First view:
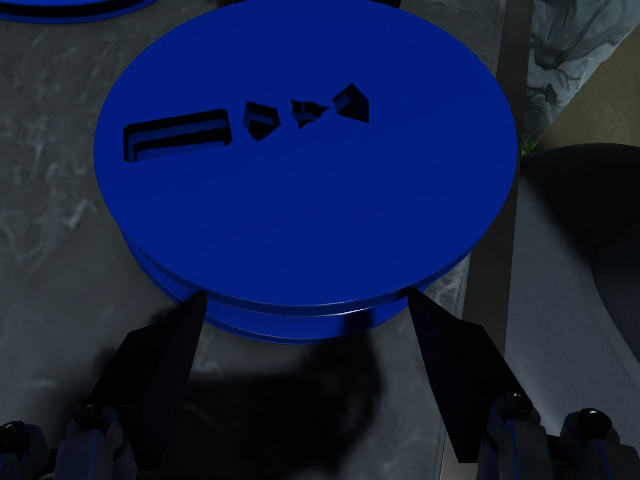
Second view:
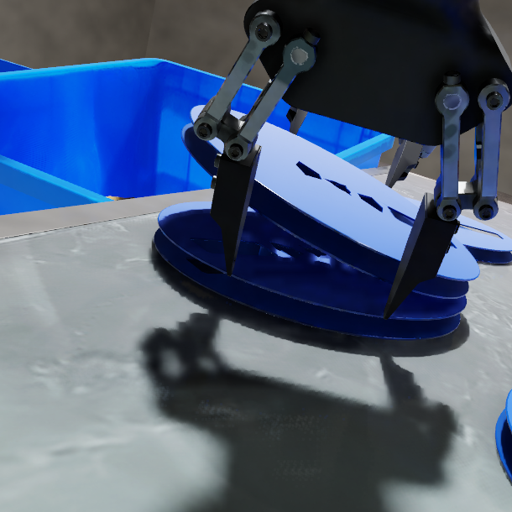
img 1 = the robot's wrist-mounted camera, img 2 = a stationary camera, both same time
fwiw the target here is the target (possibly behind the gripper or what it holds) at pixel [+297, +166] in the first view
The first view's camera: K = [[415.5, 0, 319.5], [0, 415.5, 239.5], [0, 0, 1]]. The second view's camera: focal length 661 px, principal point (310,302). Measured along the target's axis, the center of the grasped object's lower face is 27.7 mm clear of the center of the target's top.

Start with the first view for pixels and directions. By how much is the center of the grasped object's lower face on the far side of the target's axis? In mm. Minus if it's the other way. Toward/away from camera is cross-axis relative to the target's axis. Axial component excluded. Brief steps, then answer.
The first view: leading end at (307,130), target at (297,166)
The second view: leading end at (330,205), target at (315,251)
Let g be the gap along the axis, d the offset away from the first view's camera, and s the offset to the right in the first view
s ≈ -0.7 mm
In the first view it looks 16.5 mm out along the axis: 0.61 g + 0.79 d = 16.5
In the second view it looks 27.0 mm out along the axis: 0.97 g - 0.24 d + 0.05 s = 27.0
Solving: g = 27.7 mm, d = -0.5 mm
Answer: -0.5

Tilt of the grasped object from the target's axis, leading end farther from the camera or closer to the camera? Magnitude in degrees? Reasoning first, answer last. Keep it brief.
Leading end at (307,130)
10 mm back along its center line: (306,114)
If it were straight, that would be at (312,115)
The difference has a component of 0.1 px farther from the camera
At about 1.7 px/mm, that's 0.1 / 1.7 = 0.1 mm
Its top leans asin(0.1 / 10) = 1° that way, so its leading end points closer to the camera
Answer: Closer, 1 deg

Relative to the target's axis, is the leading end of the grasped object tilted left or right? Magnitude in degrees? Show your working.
Leading end at (307,130)
10 mm back along its center line: (306,114)
If it were straight, that would be at (312,115)
The difference has a component of 5.5 px left
At about 2.31 px/mm, that's 5.5 / 2.31 = 2.4 mm
Its top leans asin(2.4 / 10) = 14° that way, so its leading end points right
Answer: Right, 14 deg

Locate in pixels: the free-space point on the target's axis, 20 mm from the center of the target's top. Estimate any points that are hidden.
(305,141)

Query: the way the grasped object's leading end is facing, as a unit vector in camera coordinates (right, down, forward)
[0.00, 0.50, 0.87]

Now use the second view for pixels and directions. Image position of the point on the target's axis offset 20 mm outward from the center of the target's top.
(324,217)

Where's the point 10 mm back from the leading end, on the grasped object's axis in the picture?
(338,189)

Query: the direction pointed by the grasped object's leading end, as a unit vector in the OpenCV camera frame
[-0.47, 0.81, 0.35]

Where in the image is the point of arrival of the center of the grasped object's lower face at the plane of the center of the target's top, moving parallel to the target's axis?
(316,251)

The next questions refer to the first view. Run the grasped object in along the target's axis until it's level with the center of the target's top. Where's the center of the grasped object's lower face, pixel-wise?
(296,166)

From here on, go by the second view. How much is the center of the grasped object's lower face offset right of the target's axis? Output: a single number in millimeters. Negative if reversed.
0.8
